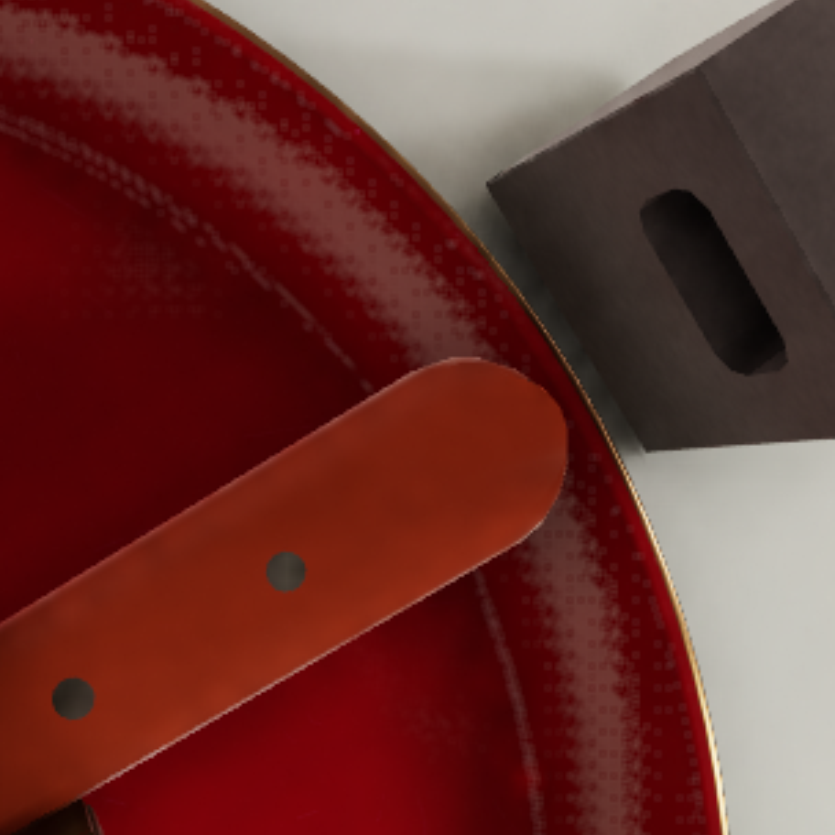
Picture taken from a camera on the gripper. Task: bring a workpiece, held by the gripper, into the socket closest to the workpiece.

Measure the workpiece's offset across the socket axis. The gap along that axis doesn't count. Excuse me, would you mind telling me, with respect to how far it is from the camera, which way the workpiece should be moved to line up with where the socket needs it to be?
Nearer the camera

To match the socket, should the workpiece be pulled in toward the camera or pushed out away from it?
Pulled in

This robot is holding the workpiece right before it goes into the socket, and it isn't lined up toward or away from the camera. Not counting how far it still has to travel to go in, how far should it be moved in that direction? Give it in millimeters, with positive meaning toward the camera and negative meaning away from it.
+5 mm

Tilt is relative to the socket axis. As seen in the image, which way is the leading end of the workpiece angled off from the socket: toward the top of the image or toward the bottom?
bottom

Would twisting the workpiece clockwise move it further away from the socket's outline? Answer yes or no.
No

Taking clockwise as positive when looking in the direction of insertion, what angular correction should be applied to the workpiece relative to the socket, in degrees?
2°

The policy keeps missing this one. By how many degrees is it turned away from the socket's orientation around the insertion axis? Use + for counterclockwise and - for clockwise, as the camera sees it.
2°
